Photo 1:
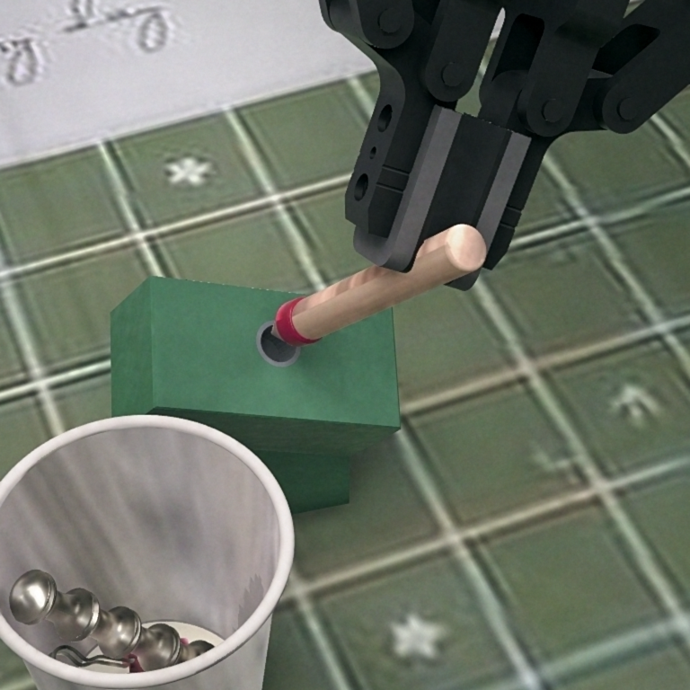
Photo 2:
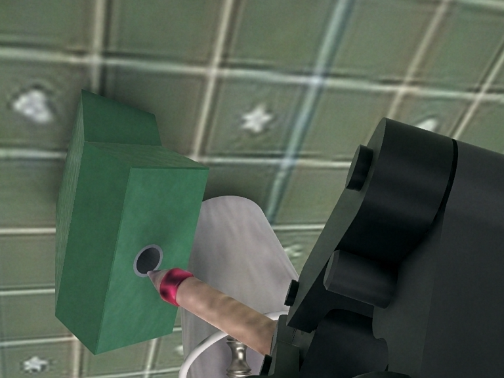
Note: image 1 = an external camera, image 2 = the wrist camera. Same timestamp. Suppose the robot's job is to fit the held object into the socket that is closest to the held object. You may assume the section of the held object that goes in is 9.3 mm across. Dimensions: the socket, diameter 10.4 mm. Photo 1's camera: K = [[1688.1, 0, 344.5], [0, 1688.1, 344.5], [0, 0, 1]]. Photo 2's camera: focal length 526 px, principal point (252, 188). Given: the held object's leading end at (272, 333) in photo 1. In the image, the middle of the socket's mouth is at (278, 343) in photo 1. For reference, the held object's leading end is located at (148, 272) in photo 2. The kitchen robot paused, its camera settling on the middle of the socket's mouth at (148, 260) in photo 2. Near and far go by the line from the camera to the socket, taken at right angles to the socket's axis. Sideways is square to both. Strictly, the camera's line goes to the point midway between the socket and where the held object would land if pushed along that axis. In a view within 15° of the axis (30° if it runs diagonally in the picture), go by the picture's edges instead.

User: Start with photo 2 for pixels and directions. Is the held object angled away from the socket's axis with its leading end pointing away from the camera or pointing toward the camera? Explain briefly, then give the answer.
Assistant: If it were straight, the held object would be seen about 46° from end-on
It's seen about 51° from end-on
Its tail end leans 51 - 46 = 5° away from the camera, so its leading end points toward the camera
Answer: toward

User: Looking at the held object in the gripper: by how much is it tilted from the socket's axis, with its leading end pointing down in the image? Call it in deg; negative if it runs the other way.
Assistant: 5
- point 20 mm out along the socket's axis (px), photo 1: (312, 319)
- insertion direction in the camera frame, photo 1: [-0.46, 0.30, 0.83]
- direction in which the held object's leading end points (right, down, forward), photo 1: [-0.49, 0.19, 0.85]
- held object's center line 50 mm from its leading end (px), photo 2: (258, 333)
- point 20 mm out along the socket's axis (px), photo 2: (182, 284)
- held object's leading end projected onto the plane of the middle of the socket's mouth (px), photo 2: (143, 268)
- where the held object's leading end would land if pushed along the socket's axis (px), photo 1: (268, 336)
